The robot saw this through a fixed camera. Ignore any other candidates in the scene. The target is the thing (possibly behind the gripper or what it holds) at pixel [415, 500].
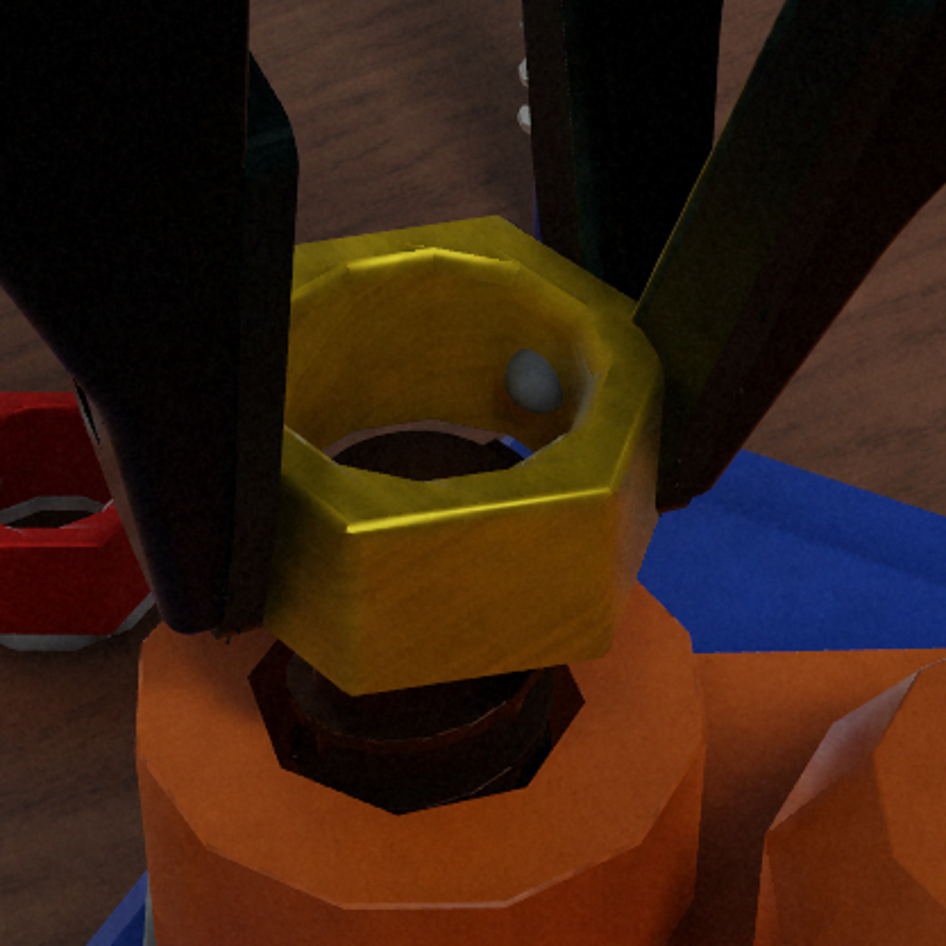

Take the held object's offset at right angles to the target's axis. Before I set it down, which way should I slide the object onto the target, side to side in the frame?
Left

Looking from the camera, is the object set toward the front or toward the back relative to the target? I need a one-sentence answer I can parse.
It is set toward the front.
